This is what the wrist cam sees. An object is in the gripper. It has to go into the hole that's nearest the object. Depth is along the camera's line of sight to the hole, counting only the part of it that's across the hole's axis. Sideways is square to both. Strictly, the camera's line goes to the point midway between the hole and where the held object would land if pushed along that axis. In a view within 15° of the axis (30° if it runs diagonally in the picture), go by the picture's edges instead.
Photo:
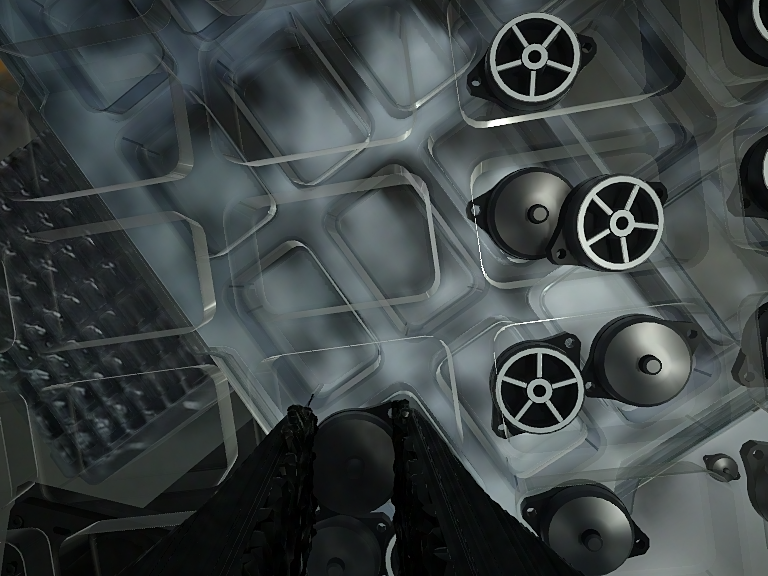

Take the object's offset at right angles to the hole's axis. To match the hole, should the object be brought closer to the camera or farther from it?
Closer
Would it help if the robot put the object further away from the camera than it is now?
No
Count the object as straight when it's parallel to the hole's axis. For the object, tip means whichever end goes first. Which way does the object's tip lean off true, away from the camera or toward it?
Away
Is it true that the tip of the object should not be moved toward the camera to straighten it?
No
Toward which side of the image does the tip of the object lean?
Left
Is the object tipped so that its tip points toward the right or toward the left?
Its tip points toward the left.
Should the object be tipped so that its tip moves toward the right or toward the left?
Its tip should move toward the right.
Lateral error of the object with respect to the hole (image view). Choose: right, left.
Right
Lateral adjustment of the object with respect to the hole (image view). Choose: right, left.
Left
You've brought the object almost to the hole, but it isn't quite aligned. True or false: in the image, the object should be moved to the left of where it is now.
True
